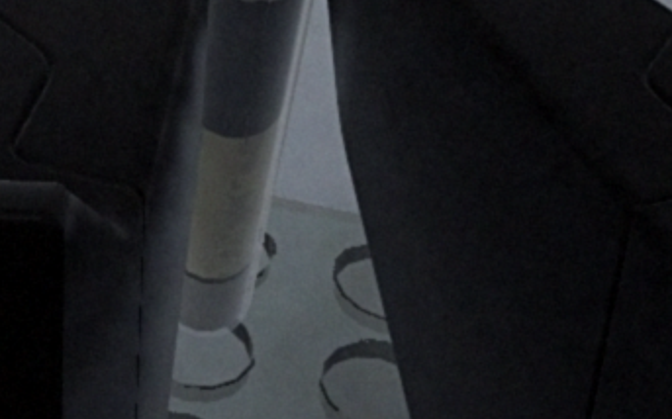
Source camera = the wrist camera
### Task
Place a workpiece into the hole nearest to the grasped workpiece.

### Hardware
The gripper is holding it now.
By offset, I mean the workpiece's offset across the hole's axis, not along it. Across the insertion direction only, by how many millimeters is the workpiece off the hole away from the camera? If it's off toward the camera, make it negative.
+2 mm
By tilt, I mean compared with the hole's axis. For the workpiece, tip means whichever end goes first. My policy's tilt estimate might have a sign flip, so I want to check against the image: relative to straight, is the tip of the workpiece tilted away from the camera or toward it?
The tip is tilted away from the camera.
